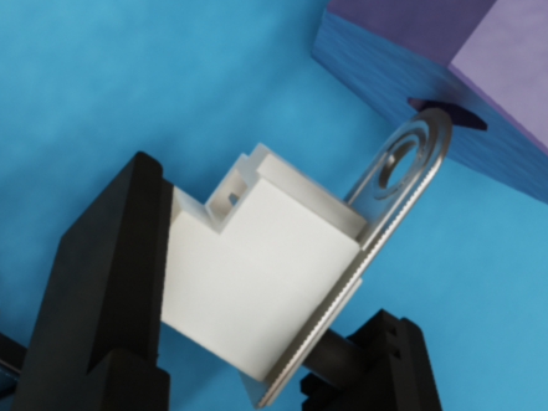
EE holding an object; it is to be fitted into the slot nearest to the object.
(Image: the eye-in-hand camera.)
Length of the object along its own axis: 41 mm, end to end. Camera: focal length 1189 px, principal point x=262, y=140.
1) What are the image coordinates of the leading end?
x=443, y=111
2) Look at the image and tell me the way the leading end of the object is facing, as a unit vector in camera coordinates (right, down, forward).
[0.59, -0.81, -0.07]
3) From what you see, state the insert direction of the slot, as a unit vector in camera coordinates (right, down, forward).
[0.60, -0.79, 0.10]
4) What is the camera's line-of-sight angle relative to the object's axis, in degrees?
87 degrees
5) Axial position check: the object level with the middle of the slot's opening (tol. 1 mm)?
Yes
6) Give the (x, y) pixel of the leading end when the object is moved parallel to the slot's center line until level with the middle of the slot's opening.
x=445, y=108
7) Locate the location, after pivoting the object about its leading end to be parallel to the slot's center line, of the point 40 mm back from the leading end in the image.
x=241, y=381
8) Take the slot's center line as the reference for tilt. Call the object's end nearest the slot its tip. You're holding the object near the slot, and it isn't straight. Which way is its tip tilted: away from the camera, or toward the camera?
toward
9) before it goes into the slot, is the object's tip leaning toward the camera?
yes
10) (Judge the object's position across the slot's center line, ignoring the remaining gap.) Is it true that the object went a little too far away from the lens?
No
